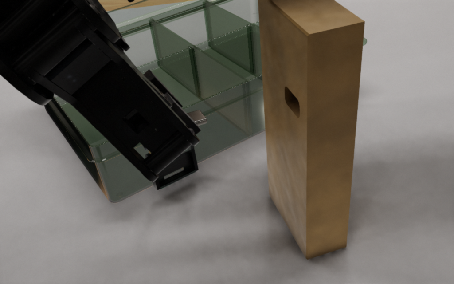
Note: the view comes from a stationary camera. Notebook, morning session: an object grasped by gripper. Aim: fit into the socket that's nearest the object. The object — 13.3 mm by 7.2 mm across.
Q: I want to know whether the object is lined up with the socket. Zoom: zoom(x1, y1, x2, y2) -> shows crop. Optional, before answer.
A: zoom(180, 0, 350, 170)
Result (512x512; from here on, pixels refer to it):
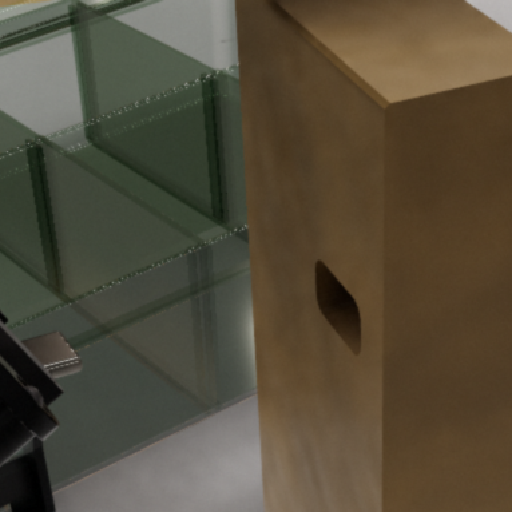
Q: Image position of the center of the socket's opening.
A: (337, 306)
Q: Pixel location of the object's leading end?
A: (70, 350)
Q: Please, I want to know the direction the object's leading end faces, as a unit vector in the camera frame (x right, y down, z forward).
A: [0.91, -0.28, 0.31]
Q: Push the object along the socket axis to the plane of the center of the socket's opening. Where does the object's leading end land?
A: (321, 286)
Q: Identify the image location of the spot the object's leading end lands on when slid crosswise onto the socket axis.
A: (81, 373)
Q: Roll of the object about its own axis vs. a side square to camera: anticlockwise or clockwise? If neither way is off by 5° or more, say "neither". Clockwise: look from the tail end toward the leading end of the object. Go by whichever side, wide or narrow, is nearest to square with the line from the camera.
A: clockwise
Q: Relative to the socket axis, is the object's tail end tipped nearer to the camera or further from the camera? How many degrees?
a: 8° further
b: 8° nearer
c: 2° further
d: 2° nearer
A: b
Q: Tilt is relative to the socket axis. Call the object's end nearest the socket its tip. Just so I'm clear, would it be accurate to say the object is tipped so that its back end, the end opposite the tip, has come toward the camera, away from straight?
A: Yes
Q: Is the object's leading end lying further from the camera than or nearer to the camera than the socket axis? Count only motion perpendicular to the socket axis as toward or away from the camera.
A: further
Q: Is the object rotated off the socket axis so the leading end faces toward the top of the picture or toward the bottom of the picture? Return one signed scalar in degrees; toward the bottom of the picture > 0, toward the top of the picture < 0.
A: -2
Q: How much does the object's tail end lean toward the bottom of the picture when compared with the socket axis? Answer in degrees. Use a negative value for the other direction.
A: 2
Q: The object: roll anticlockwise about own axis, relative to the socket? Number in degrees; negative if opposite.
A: -1
